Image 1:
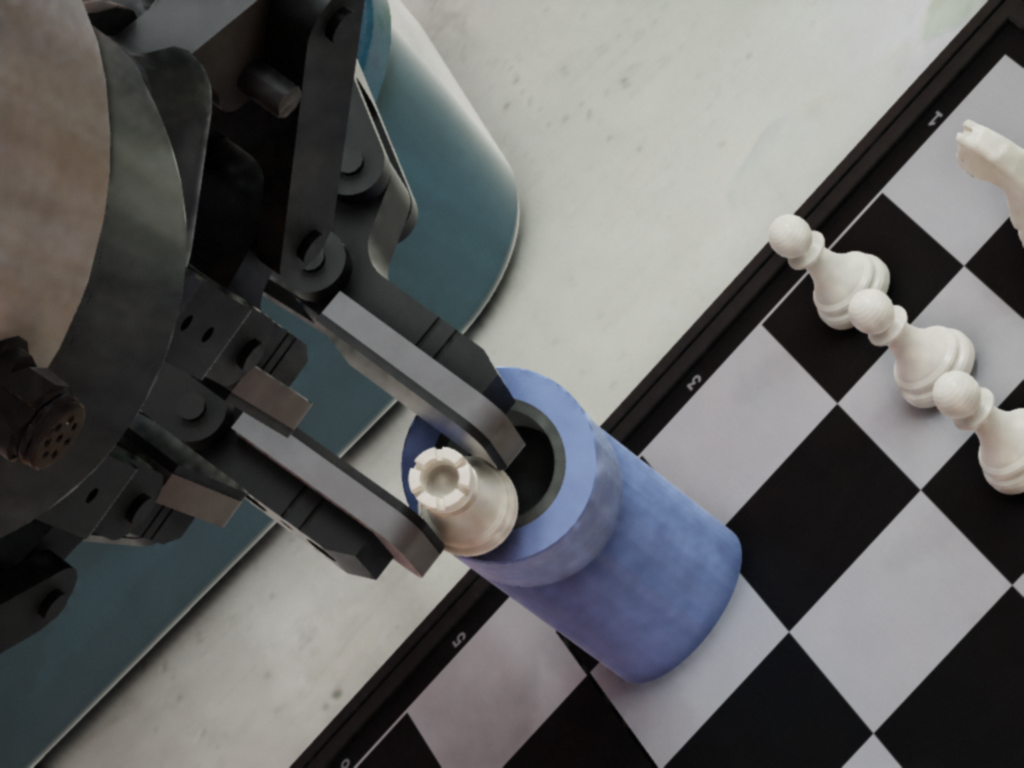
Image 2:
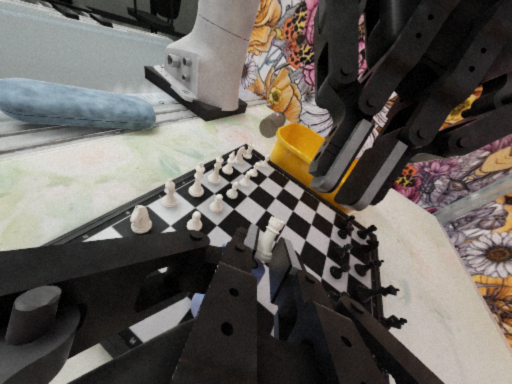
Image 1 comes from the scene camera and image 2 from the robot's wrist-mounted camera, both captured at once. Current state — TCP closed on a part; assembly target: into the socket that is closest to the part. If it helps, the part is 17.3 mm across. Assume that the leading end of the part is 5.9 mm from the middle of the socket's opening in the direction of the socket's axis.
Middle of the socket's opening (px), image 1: [498, 464]
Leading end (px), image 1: [469, 507]
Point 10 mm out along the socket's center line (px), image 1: [488, 454]
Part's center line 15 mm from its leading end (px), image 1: [454, 492]
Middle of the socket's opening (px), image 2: [243, 257]
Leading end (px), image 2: [259, 255]
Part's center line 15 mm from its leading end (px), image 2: [269, 236]
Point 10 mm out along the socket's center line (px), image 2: [250, 244]
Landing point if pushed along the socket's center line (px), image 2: [255, 262]
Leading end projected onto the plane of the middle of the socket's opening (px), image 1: [475, 513]
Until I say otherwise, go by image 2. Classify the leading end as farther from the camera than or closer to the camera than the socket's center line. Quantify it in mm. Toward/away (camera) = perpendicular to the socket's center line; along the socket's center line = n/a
3.4 mm farther
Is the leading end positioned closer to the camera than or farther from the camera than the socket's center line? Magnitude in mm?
3.4 mm farther
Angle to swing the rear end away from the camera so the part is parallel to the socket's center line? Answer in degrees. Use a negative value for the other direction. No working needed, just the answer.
0.5
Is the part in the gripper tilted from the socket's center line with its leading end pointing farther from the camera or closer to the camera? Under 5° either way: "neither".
neither
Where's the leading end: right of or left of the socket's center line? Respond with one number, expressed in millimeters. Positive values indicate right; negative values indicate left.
8.8
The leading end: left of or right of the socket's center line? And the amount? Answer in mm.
8.8 mm right
